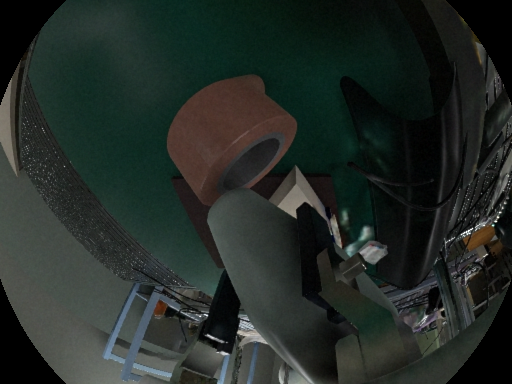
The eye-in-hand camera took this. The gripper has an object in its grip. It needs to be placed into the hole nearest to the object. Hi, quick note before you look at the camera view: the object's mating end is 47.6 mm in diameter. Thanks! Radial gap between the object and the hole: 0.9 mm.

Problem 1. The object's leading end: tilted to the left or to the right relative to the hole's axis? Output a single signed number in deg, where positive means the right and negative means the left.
0.9
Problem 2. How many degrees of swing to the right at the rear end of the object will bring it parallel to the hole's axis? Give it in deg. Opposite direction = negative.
0.9
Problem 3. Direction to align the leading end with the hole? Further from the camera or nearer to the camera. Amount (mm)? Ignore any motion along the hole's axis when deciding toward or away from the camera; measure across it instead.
6.1 mm further
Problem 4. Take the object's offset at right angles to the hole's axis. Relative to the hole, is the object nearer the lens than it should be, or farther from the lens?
Nearer
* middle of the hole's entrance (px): (252, 165)
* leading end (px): (222, 197)
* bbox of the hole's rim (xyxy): [223, 138, 279, 190]
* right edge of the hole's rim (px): (279, 143)
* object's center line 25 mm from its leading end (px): (246, 228)
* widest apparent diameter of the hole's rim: 73 px
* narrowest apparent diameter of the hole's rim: 25 px
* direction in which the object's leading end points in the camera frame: [-0.63, -0.75, 0.22]
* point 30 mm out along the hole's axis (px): (282, 198)
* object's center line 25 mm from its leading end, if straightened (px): (247, 227)
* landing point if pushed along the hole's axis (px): (218, 191)
